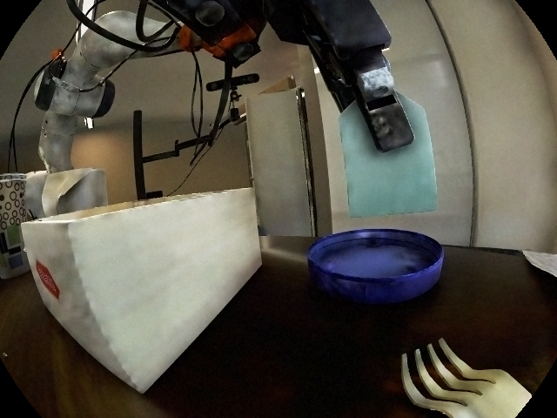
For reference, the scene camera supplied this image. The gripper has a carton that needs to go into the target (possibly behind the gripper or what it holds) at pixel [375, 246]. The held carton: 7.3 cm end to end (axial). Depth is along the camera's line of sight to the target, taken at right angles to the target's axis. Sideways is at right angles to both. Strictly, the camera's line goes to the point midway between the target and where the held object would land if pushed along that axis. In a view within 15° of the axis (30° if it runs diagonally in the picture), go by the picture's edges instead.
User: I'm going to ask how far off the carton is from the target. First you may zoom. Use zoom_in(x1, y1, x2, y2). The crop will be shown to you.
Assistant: zoom_in(210, 40, 520, 350)
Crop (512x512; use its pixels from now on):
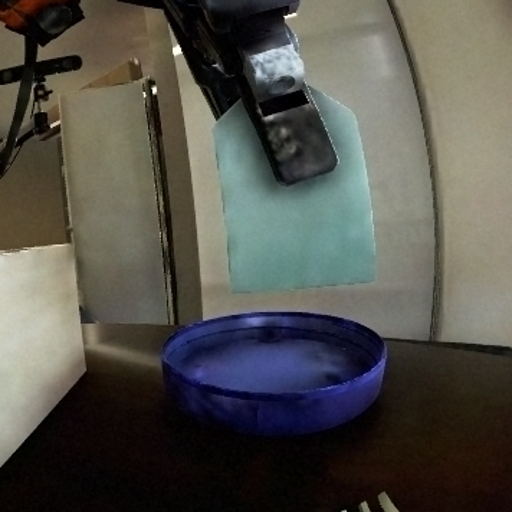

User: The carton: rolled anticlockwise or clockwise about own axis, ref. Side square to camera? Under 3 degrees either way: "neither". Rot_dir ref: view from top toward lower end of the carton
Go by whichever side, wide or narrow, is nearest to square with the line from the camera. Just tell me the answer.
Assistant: anticlockwise

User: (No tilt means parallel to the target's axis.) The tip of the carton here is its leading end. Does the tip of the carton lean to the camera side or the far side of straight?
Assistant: It leans to the camera side, by 3°.

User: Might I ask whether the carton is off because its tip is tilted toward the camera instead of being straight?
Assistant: Yes

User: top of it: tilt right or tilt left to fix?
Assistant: right

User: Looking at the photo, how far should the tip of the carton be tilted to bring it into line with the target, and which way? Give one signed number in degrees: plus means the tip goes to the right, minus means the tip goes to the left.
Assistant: -3°

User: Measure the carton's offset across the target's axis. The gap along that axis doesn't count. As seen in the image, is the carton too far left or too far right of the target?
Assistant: Too far right

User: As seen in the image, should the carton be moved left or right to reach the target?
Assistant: Left
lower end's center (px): [296, 280]
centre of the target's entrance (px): [274, 341]
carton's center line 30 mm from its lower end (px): [289, 201]
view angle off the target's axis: 71 degrees
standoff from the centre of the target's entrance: 26 mm
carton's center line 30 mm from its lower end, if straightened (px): [292, 201]
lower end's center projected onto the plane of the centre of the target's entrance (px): [295, 344]
